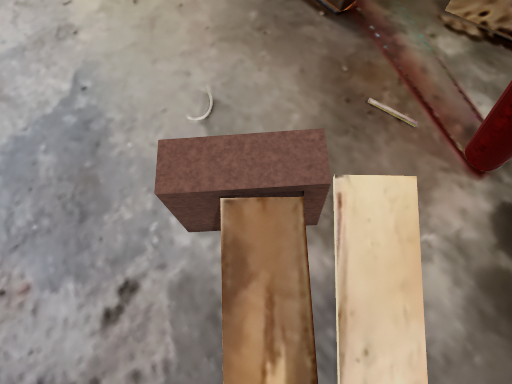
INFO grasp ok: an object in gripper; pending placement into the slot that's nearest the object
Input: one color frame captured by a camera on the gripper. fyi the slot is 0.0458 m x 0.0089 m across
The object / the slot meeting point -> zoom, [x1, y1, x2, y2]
[100, 84, 400, 384]
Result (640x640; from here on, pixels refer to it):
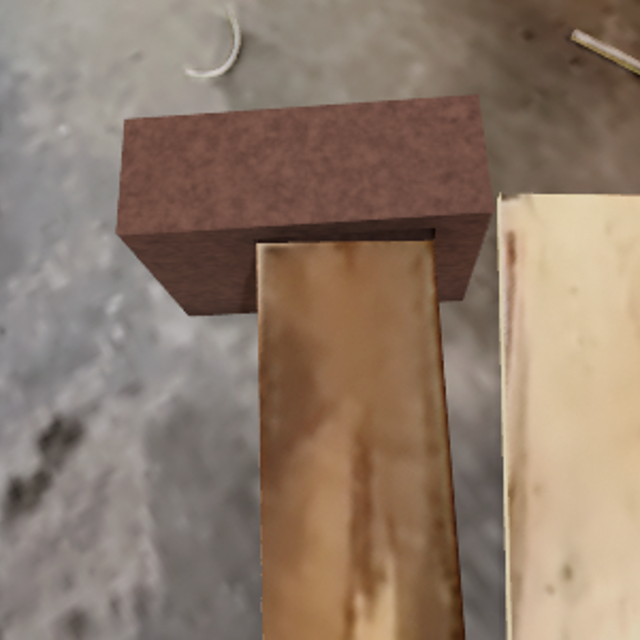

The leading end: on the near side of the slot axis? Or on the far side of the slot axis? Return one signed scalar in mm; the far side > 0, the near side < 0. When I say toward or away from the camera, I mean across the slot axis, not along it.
2.0

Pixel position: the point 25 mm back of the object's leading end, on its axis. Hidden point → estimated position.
(349, 340)

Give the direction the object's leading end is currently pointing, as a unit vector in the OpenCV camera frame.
[-0.04, -0.92, 0.38]

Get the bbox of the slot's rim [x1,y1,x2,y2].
[252, 227, 436, 251]

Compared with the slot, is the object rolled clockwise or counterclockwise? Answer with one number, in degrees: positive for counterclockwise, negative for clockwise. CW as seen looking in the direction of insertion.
-3

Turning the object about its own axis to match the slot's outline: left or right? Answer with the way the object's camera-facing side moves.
Left

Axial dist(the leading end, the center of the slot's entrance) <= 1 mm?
Yes

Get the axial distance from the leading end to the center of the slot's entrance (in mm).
0.6

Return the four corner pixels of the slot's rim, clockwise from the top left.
(252, 239), (436, 227), (434, 240), (258, 251)

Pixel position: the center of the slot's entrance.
(344, 239)

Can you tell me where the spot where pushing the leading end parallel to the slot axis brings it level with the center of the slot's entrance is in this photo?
(345, 242)

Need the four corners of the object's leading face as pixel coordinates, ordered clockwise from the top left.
(256, 242), (433, 235), (430, 247), (259, 253)

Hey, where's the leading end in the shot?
(345, 244)
